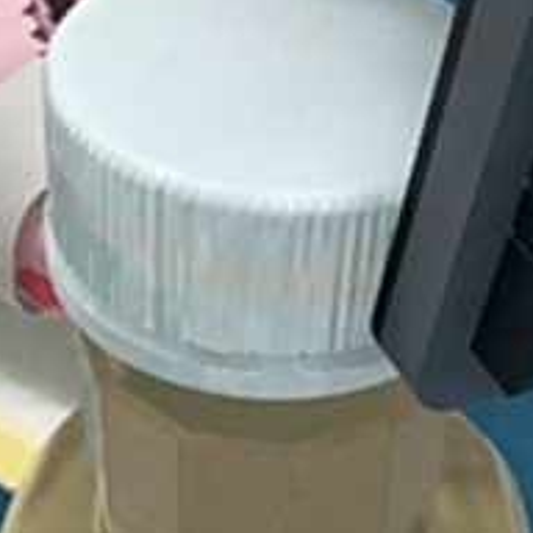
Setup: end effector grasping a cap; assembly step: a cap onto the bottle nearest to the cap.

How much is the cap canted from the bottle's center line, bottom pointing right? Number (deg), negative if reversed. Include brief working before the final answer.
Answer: Bottom at (272, 234)
10 mm back along its center line: (279, 142)
If it were straight, that would be at (276, 139)
The difference has a component of 3.4 px right
At about 12.29 px/mm, that's 3.4 / 12.29 = 0.3 mm
Its top leans asin(0.3 / 10) = 2° that way, so its bottom points left
Answer: -2
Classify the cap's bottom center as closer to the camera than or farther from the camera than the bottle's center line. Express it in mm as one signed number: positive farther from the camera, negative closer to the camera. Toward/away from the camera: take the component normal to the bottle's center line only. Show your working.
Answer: Bottom at (272, 234), bottle at (274, 310)
Gap along the axis ≈ 3.7 mm
Pushed straight on, it lands at (270, 267)
Its miss has a component of 43.7 px farther from the camera
Scale that way ≈ 7.68 px/mm
Offset = 43.7 / 7.68 = 5.7 mm
Answer: 5.7
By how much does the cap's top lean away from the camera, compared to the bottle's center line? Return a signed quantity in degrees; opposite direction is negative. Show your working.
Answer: If it were straight, the cap would be seen about 51° from end-on
It's seen about 49° from end-on
Its top leans 51 - 49 = 2° closer to the camera, so its bottom points farther from the camera
Answer: -2
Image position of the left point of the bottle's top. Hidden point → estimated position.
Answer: (79, 305)
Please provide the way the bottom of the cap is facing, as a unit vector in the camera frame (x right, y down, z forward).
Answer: [-0.13, 0.79, 0.60]
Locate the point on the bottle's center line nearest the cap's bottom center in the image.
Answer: (276, 277)
